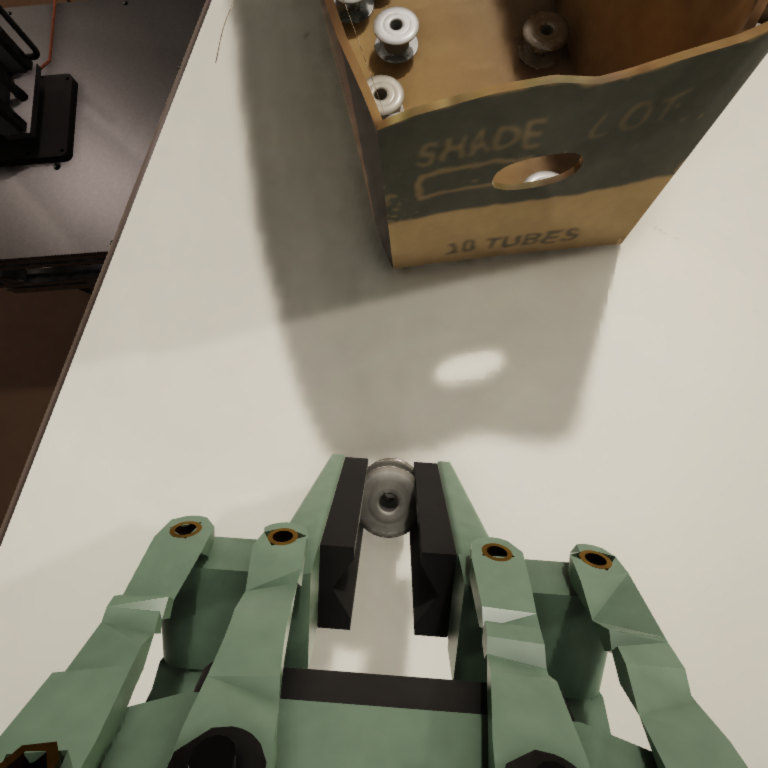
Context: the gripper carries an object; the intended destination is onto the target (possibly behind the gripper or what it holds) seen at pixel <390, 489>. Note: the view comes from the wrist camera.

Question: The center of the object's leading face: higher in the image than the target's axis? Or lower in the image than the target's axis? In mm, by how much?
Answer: 1 mm lower
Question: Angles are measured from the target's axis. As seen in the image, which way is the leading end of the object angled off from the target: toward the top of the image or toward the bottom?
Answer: top
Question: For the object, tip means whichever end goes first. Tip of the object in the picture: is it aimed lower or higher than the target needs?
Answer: higher
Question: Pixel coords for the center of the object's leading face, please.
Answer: [388, 492]
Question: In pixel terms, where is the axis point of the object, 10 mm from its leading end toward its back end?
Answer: [388, 501]
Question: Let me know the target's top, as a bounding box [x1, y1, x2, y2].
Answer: [359, 457, 422, 522]
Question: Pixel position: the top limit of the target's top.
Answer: [390, 457]
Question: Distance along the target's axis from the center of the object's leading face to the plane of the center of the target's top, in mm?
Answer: Hard to tell from nearly end-on: probably 0 to 11 mm. A look from the side would settle it.
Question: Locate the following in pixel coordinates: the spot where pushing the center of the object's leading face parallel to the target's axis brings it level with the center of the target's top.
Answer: [389, 491]
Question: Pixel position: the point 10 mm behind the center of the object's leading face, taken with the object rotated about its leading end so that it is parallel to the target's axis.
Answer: [388, 494]
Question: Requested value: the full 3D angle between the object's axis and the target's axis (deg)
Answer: 12
